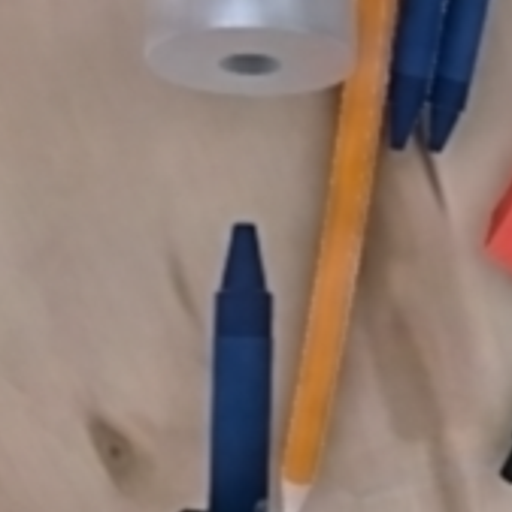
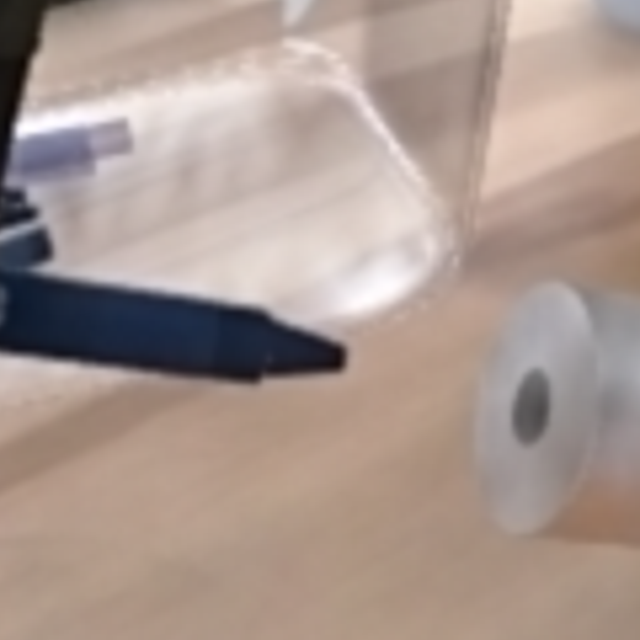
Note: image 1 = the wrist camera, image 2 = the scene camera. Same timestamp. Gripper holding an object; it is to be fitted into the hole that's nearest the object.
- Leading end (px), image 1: (244, 222)
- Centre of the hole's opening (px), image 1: (250, 64)
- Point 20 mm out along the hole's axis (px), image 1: (248, 205)
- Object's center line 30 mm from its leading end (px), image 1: (240, 451)
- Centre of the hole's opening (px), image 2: (531, 407)
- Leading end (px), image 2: (344, 359)
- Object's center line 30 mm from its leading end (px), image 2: (59, 318)
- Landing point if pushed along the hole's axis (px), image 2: (535, 389)
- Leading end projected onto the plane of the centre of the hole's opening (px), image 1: (246, 59)
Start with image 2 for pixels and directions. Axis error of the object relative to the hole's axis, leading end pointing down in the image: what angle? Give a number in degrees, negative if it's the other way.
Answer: -1
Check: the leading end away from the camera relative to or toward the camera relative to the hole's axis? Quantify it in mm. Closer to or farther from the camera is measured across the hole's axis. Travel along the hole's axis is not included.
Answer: Toward, 0.3 mm
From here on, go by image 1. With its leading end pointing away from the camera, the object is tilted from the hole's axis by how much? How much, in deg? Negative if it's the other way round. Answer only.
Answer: 0
